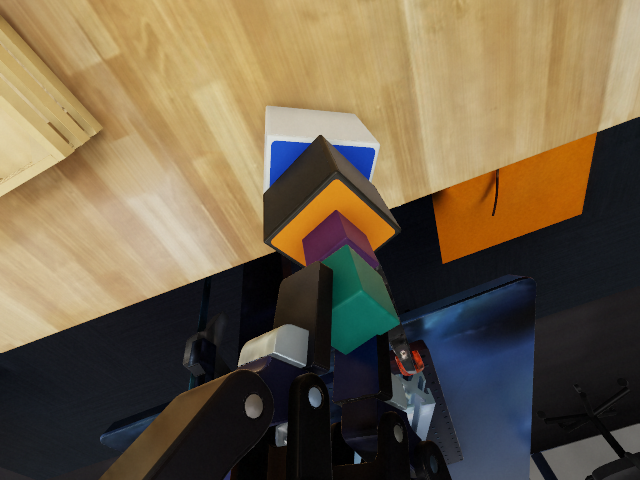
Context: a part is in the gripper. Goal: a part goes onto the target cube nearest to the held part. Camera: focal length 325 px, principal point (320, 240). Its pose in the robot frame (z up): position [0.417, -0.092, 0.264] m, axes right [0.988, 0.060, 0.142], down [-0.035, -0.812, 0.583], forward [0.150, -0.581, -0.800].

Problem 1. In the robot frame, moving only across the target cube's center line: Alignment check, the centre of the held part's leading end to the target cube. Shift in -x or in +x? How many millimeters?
+x, 5.8 mm
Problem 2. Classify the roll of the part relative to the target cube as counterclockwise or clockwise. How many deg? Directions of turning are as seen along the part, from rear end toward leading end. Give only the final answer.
clockwise, 4°
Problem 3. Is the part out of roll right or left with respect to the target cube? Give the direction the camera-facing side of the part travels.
right
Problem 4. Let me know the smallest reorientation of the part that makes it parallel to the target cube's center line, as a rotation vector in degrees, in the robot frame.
[-1, 1, 0]
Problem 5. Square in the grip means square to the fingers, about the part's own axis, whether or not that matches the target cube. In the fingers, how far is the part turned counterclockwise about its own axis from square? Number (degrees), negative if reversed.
-5
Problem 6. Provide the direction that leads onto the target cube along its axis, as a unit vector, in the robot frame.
[0.00, 0.00, -1.00]
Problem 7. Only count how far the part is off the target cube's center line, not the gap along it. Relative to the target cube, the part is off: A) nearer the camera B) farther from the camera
A
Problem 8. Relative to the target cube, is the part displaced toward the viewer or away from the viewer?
Toward the viewer
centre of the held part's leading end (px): (340, 276)
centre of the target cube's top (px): (343, 268)
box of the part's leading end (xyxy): [297, 242, 381, 306]
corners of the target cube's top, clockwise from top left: (305, 271), (346, 237), (380, 265), (341, 295)
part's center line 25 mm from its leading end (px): (353, 326)
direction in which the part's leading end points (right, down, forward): [-0.13, -0.60, 0.79]
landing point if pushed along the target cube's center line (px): (333, 252)
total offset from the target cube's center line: 11.2 mm
